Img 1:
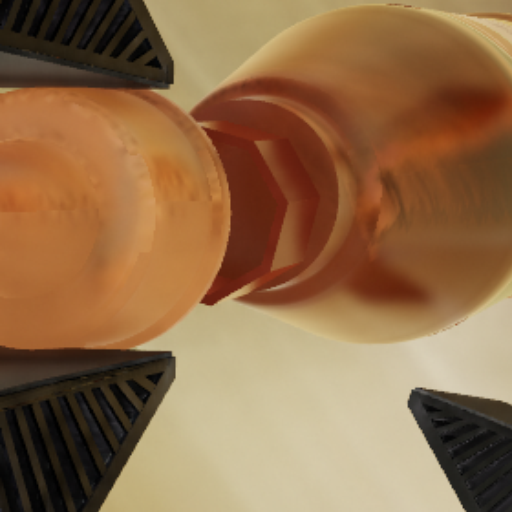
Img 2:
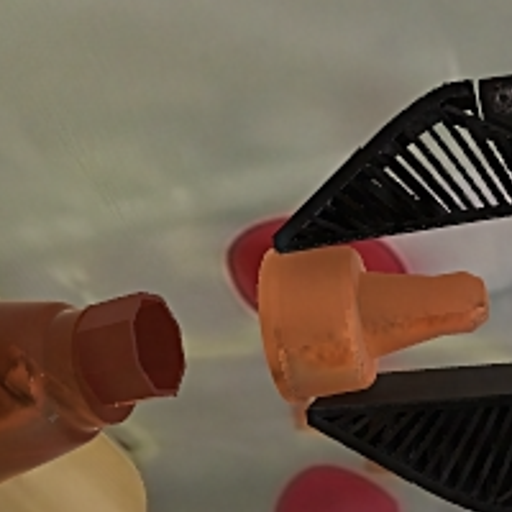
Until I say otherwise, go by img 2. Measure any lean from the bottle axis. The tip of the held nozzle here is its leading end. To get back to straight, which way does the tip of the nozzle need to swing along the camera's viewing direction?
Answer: Away from the camera

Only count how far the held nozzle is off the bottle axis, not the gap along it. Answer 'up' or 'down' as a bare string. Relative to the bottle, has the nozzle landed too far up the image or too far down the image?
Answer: down

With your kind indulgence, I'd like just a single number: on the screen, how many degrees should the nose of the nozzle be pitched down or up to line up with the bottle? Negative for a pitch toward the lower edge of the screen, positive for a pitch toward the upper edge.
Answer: -4°

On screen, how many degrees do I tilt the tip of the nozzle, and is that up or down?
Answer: 4°, down

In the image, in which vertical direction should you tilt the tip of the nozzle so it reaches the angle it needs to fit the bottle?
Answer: Down
